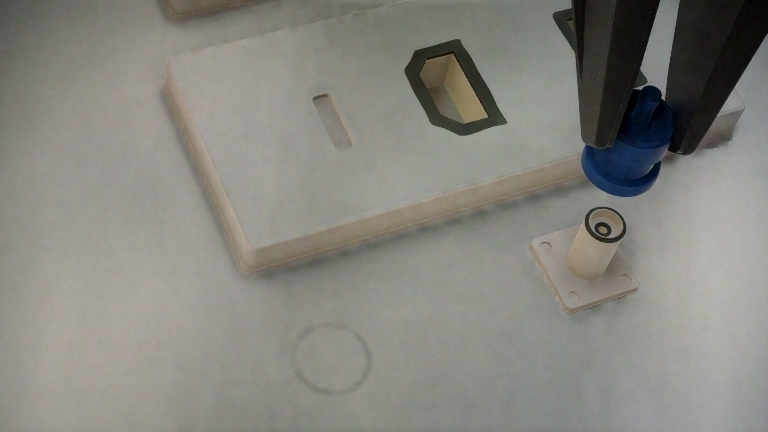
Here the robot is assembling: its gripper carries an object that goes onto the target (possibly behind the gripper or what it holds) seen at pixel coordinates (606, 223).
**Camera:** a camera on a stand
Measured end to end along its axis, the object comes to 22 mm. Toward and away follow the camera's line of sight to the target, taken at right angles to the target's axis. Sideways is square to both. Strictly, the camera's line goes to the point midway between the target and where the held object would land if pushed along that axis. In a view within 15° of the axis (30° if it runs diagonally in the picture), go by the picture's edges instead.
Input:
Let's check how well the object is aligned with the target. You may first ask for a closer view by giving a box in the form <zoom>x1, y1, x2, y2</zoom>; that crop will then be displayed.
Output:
<zoom>490, 50, 730, 290</zoom>
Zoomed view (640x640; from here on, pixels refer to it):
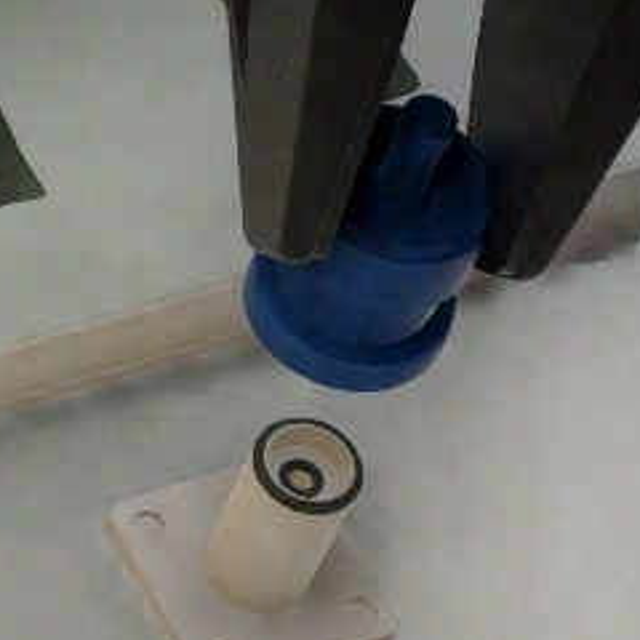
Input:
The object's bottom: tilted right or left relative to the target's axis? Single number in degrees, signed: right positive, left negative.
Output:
1
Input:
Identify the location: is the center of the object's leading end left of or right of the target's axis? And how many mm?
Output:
Left, 2.8 mm
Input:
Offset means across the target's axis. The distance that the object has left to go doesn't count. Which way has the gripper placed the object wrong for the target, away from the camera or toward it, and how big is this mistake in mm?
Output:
Away from the camera, 1.1 mm.
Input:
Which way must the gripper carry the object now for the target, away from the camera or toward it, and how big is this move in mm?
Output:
Toward the camera, 1.1 mm.
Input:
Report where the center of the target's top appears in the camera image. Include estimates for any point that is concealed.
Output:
(309, 462)
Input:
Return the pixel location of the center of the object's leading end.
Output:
(343, 309)
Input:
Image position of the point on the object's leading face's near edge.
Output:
(305, 383)
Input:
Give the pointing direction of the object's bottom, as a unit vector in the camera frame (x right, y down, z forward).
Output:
[-0.12, 0.55, 0.83]
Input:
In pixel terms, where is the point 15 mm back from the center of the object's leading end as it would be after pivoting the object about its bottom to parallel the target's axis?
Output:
(407, 182)
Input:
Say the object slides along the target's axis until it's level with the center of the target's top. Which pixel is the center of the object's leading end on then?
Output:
(281, 434)
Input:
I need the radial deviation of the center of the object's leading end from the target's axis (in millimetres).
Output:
3.0 mm
